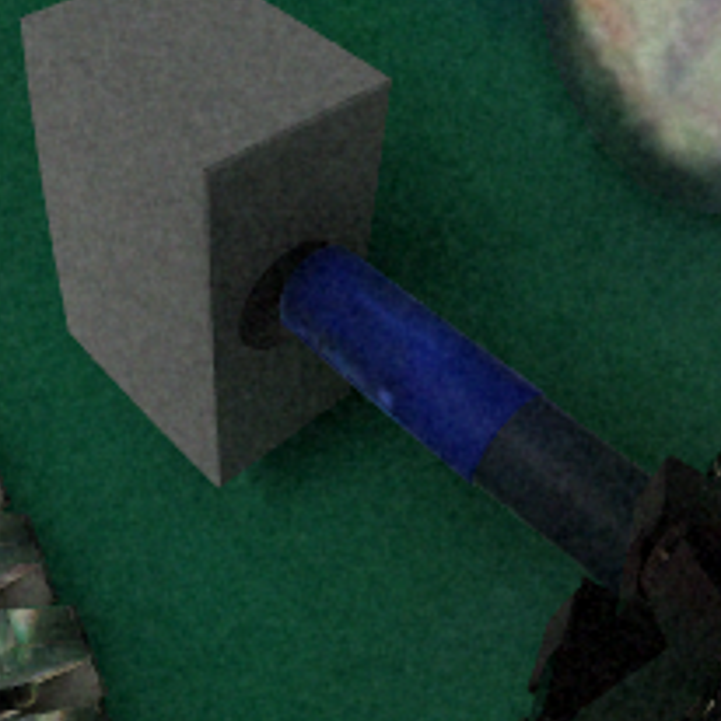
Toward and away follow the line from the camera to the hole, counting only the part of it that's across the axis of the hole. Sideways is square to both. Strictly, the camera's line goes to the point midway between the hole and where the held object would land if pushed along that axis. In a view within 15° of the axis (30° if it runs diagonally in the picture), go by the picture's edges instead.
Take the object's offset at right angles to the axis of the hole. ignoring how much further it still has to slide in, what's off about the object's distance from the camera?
it's too close
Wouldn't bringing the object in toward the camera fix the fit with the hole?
No
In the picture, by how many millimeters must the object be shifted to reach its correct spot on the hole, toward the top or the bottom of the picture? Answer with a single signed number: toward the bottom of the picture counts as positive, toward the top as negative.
+3.9 mm
